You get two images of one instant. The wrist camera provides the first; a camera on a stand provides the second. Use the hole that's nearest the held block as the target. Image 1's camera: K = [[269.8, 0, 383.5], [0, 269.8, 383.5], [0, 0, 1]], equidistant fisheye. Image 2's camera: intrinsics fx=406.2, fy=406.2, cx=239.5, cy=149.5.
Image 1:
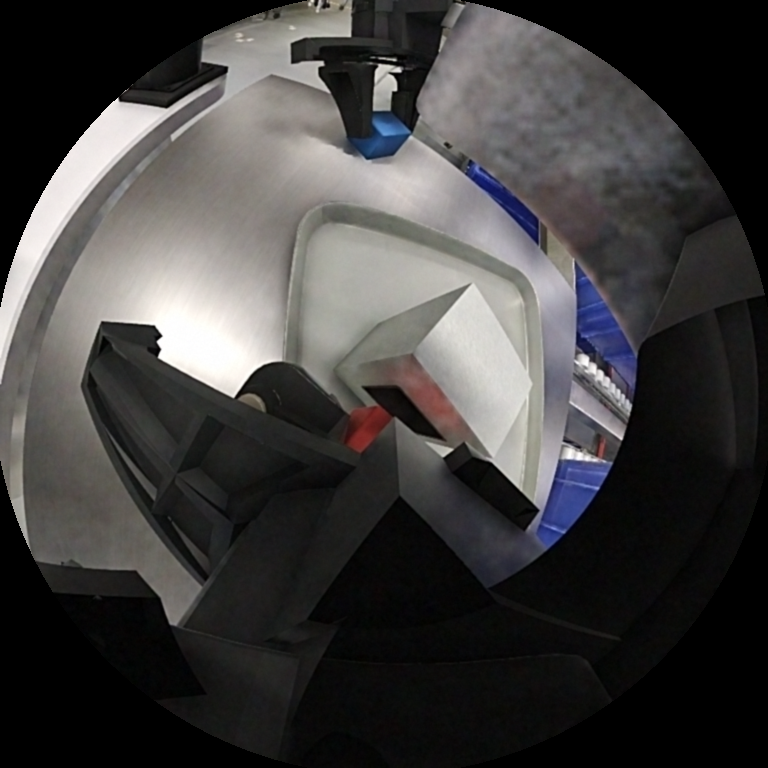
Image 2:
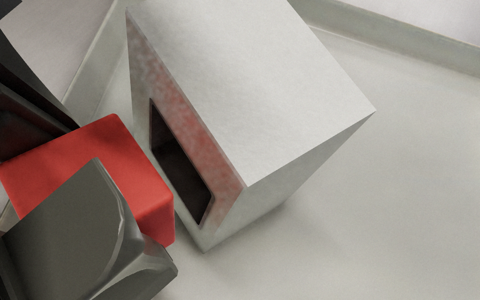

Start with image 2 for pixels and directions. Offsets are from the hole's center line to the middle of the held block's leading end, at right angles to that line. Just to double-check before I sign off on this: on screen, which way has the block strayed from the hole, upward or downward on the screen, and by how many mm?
Upward, 1.5 mm
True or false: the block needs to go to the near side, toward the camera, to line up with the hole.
False
